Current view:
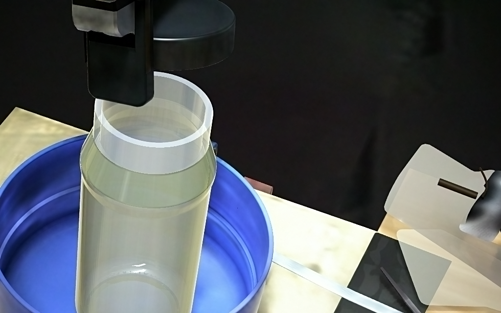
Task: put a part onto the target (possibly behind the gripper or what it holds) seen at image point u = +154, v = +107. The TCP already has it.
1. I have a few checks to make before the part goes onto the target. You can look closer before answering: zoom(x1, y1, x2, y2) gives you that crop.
zoom(50, 0, 300, 250)
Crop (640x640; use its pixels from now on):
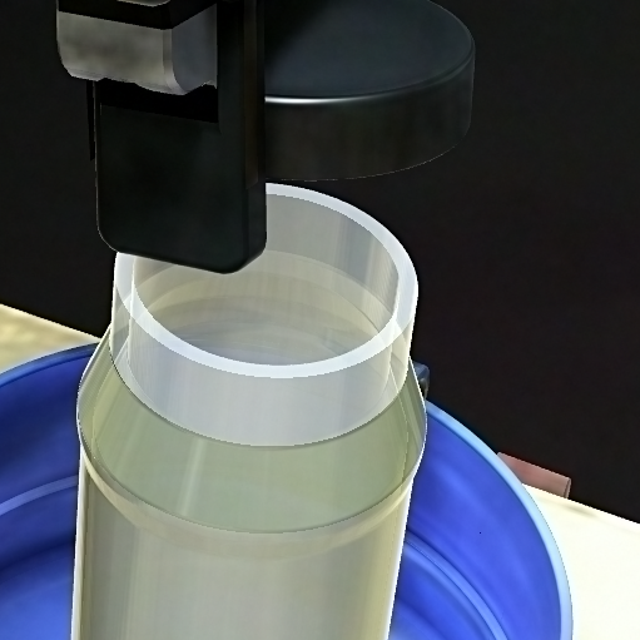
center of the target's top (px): x=267, y=276
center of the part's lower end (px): x=288, y=108
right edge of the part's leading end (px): x=470, y=119
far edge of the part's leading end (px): x=297, y=43
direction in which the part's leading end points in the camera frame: [-0.08, 0.89, 0.46]
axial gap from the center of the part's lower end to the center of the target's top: 1.0 cm
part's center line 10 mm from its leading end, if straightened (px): x=294, y=48
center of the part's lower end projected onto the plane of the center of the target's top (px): x=282, y=164
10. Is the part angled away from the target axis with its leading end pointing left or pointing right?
right
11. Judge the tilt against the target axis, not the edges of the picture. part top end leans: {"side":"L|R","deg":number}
{"side":"L","deg":3}
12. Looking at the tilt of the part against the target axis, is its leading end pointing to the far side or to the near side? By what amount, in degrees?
near side, 14°
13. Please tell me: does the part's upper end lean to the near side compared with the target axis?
no
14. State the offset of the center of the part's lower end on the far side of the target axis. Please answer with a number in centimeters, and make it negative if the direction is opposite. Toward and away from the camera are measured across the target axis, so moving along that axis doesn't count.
+2.5
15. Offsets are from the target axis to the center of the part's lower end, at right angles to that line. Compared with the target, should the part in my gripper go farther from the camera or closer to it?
It should go closer to the camera.
